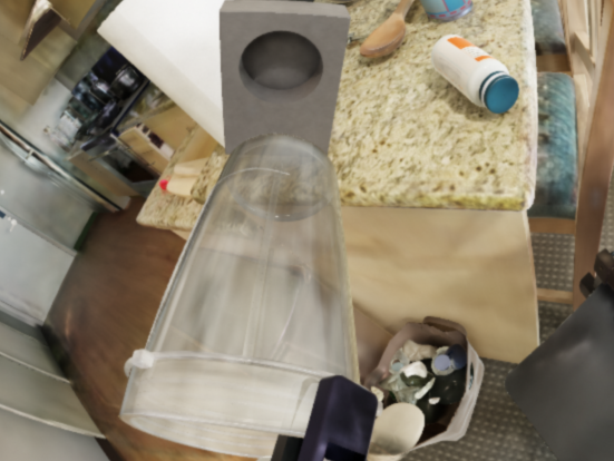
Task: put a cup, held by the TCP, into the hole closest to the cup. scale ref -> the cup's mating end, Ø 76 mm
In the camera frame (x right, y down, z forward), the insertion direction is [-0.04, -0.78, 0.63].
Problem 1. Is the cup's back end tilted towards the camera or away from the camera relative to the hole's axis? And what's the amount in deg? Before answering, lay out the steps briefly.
If it were straight, the cup would be seen about 43° from end-on
It's seen about 42° from end-on
Its back end leans 43 - 42 = 1° towards the camera, so its leading end points away from the camera
Answer: 1° towards
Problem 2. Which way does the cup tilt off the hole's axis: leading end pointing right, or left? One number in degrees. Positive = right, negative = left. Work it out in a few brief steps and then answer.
Leading end at [280, 177]
50 mm back along its center line: [271, 238]
If it were straight, that would be at [281, 240]
The difference has a component of 9.8 px left
At about 1.84 px/mm, that's 9.8 / 1.84 = 5.3 mm
Its back end leans asin(5.3 / 50) = 6° that way, so its leading end points right
Answer: 6
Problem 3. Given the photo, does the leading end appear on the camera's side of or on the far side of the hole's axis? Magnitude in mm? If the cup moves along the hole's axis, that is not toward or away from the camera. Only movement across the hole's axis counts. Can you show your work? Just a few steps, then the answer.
Leading end at [280, 177], hole at [280, 69]
Gap along the axis ≈ 160.8 mm
Pushed straight in, it lands at [281, 65]
Its miss has a component of 3.4 px towards the camera
Scale that way ≈ 0.9 px/mm
Offset = 3.4 / 0.9 = 3.8 mm
Answer: 3.8 mm to the camera's side
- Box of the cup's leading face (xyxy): [226, 131, 336, 215]
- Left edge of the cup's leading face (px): [226, 174]
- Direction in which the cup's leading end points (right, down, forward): [0.07, -0.75, 0.65]
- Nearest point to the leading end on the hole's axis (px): [280, 181]
